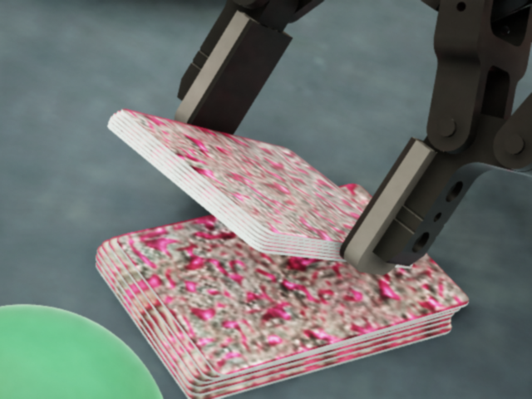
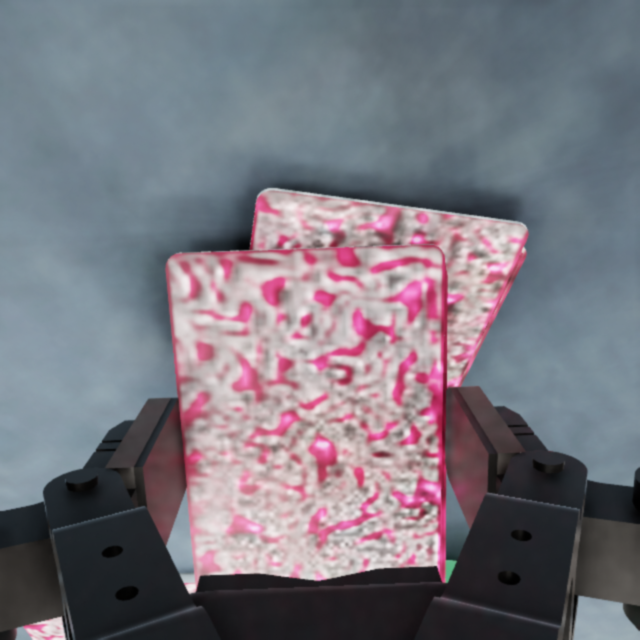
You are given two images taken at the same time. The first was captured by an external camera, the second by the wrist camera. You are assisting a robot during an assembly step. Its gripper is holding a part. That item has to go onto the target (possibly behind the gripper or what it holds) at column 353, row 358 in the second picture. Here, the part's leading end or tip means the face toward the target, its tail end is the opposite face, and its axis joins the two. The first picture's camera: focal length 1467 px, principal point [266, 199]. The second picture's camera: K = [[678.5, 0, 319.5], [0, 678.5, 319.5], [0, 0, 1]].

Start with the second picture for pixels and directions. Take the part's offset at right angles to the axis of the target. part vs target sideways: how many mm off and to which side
9.7 mm, left
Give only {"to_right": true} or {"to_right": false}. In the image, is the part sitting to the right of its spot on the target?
{"to_right": false}
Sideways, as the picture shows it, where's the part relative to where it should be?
Too far left
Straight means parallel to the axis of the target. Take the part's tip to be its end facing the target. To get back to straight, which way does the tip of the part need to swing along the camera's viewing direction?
Toward the camera
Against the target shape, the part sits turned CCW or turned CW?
CCW
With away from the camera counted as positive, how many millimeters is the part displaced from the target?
7.2 mm
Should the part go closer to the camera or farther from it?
Closer
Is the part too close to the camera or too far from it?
Too far
